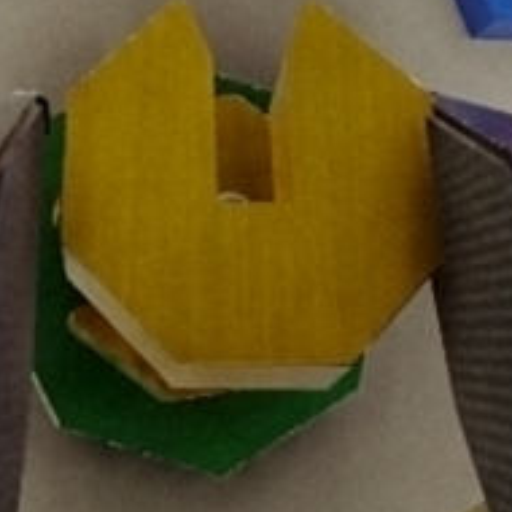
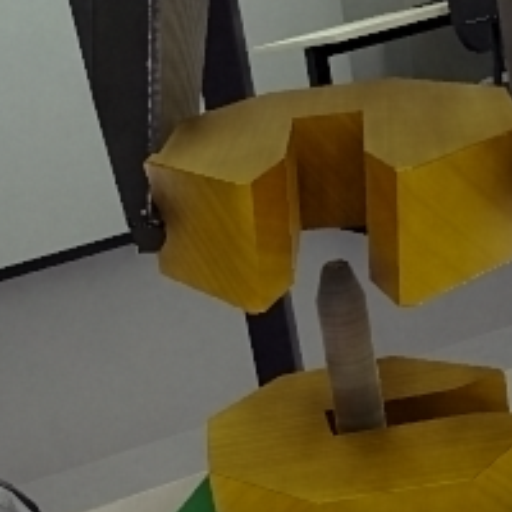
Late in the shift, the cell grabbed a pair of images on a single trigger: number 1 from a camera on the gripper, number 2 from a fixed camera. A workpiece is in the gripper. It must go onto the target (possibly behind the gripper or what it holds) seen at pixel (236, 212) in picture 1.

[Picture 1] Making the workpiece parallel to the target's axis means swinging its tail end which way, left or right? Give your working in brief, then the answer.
Leading end at (241, 208)
10 mm back along its center line: (250, 176)
If it were straight, that would be at (262, 189)
The difference has a component of 10.2 px left
At about 10.17 px/mm, that's 10.2 / 10.17 = 1.0 mm
Its tail end leans asin(1.0 / 10) = 6° that way, so its leading end points right
Answer: Right

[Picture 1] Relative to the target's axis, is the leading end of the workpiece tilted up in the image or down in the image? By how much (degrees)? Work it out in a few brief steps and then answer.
Leading end at (241, 208)
10 mm back along its center line: (250, 176)
If it were straight, that would be at (262, 189)
The difference has a component of 13.2 px up in the image
At about 10.29 px/mm, that's 13.2 / 10.29 = 1.3 mm
Its tail end leans asin(1.3 / 10) = 7° that way, so its leading end points down in the image
Answer: Down, 7°

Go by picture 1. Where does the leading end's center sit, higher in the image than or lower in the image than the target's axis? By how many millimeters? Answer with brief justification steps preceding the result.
Leading end at (241, 208), target at (236, 212)
Gap along the axis ≈ 3.6 mm
Pushed straight on, it lands at (234, 214)
Its miss has a component of 1.9 px down in the image
Scale that way ≈ 9.24 px/mm
Offset = 1.9 / 9.24 = 0.2 mm
Answer: Lower, 0.2 mm
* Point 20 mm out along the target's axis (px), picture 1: (280, 173)
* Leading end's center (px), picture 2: (333, 239)
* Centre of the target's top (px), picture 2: (336, 271)
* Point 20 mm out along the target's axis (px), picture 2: (306, 89)
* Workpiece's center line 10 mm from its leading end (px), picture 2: (328, 151)
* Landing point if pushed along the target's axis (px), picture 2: (338, 270)
